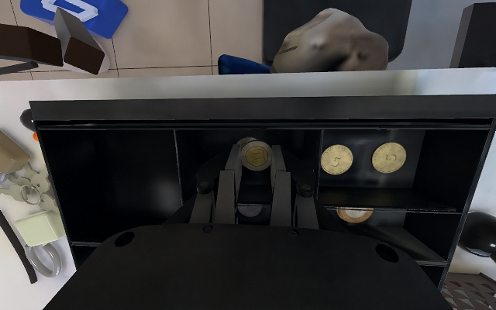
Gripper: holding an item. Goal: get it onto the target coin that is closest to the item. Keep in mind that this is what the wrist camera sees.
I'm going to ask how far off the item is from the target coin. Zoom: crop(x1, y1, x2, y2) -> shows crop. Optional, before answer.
crop(220, 110, 320, 210)
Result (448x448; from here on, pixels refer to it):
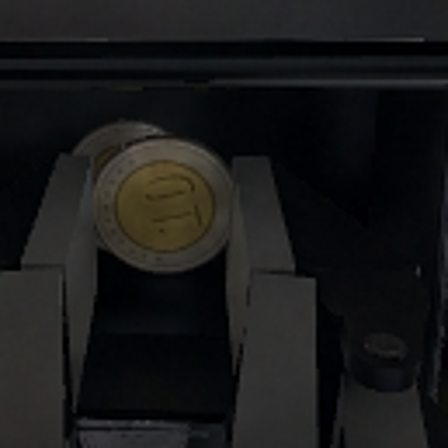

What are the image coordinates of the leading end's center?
[164, 203]

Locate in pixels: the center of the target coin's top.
[129, 189]

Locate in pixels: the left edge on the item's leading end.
[90, 202]

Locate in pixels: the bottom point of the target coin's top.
[129, 256]

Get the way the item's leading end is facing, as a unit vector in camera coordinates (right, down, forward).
[0.06, -0.42, 0.91]

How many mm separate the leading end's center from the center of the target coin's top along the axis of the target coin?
Unclear from nearly end-on: probably 0 to 13 mm. A look from the side would settle it.

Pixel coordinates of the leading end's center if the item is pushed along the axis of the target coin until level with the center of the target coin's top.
[165, 192]

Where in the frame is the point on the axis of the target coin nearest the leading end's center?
[125, 201]
